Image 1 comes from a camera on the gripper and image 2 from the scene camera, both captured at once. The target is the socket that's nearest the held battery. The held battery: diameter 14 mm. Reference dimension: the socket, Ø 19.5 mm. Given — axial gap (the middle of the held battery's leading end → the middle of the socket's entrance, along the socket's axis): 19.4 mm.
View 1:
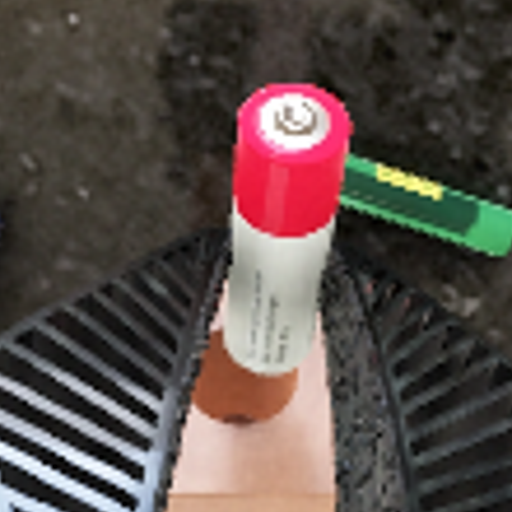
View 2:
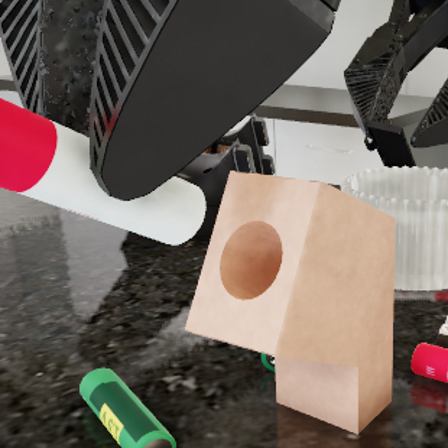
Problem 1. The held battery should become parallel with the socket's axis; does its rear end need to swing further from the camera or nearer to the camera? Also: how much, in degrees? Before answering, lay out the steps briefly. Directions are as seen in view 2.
If it were straight, the held battery would be seen about 51° from end-on
It's seen about 51° from end-on
Its rear end leans 51 - 51 = 0°
Answer: 0°
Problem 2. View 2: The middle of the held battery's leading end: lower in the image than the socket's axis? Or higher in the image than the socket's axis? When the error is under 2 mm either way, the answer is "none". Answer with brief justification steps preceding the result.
Leading end at (183, 214), socket at (250, 259)
Gap along the axis ≈ 19.4 mm
Pushed straight in, it lands at (245, 236)
Its miss has a component of 21.3 px toward the top of the picture
Scale that way ≈ 4.14 px/mm
Offset = 21.3 / 4.14 = 5.1 mm
Answer: higher
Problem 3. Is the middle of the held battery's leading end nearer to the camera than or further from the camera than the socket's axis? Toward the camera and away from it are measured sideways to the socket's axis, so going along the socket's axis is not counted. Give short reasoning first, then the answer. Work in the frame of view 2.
View 2: leading end at (183, 214), socket at (250, 259)
View 1: leading end at (269, 335), socket at (240, 373)
Let g be the gap along the axis, d the offset away from view 2's camera, and s the offset downward in view 2
s ≈ -5.1 mm
In view 2 it looks 16.5 mm out along the axis: 0.7 g + 0.71 d + 0.01 s = 16.5
In view 1 it looks 4.0 mm across the axis (right is positive): 1.0 d + 0.03 s = 4.0
Solving: g = 19.4 mm, d = 4.2 mm
Answer: further
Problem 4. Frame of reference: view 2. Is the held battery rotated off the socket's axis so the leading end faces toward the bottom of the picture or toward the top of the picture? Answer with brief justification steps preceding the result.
Leading end at (183, 214)
30 mm back along its center line: (54, 164)
If it were straight, that would be at (53, 171)
The difference has a component of 6.8 px toward the top of the picture
At about 5.5 px/mm, that's 6.8 / 5.5 = 1.2 mm
Its rear end leans asin(1.2 / 30) = 2° that way, so its leading end points toward the bottom of the picture
Answer: down
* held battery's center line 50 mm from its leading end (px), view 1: (295, 115)
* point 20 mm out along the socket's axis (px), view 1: (245, 303)
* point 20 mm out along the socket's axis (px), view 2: (185, 240)
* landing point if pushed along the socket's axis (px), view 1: (262, 402)
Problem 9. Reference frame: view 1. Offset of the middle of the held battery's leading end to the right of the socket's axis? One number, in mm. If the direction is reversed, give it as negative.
4.1
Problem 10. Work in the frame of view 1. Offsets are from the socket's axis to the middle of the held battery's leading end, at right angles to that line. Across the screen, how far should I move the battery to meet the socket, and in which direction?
4.1 mm to the left
